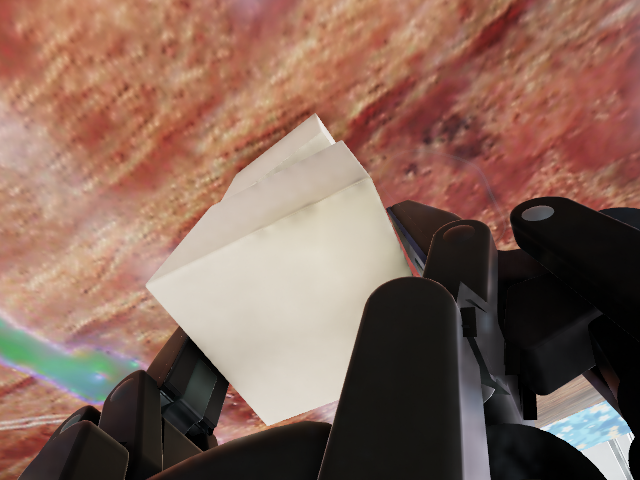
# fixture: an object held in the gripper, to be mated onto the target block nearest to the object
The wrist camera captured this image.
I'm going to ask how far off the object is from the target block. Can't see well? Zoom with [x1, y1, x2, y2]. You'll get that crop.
[130, 50, 490, 410]
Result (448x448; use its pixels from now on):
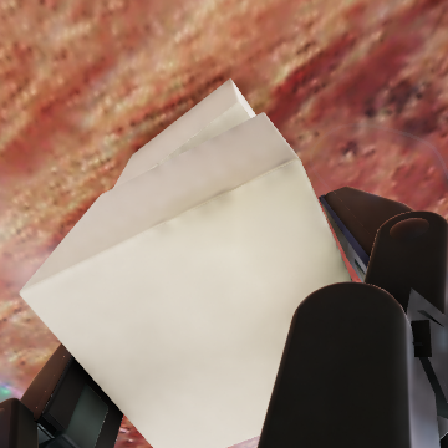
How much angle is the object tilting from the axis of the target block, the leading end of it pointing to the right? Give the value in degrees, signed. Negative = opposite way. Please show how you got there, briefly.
Leading end at (221, 230)
50 mm back along its center line: (220, 317)
If it were straight, that would be at (228, 327)
The difference has a component of 6.5 px to the left
At about 4.24 px/mm, that's 6.5 / 4.24 = 1.5 mm
Its rear end leans asin(1.5 / 50) = 2° that way, so its leading end points to the right
=> 2
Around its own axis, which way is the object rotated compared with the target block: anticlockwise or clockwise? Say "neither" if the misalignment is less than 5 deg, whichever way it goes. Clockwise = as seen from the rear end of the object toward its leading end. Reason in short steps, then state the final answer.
Across its leading end, its midline runs from (147, 264) to (300, 193)
Matched to the target block, that would run from (155, 275) to (293, 180)
So it's rolled about 10° clockwise
=> clockwise
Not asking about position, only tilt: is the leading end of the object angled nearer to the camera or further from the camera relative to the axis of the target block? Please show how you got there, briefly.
If it were straight, the object would be seen about 28° from end-on
It's seen about 24° from end-on
Its rear end leans 28 - 24 = 4° nearer to the camera, so its leading end points further from the camera
=> further
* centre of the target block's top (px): (221, 219)
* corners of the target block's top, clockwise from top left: (101, 205), (239, 99), (332, 233), (207, 311)
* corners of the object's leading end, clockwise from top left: (99, 195), (264, 110), (331, 262), (187, 324)
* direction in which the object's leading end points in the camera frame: [-0.03, -0.42, 0.91]
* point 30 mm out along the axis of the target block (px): (224, 263)
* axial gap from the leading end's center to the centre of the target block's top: 8.4 mm
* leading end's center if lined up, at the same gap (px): (222, 230)
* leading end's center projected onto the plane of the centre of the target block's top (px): (220, 219)
